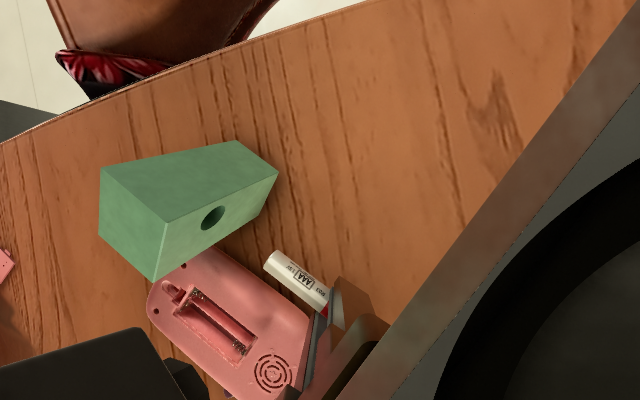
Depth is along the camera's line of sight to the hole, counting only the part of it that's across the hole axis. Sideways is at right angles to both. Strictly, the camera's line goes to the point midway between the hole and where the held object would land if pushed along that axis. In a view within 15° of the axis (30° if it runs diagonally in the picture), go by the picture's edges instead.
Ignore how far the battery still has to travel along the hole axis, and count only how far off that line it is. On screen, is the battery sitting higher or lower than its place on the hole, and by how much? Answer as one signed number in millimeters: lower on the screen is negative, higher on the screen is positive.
+2 mm
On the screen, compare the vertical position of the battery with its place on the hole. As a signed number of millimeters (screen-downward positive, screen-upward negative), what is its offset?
-2 mm
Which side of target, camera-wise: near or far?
Near.
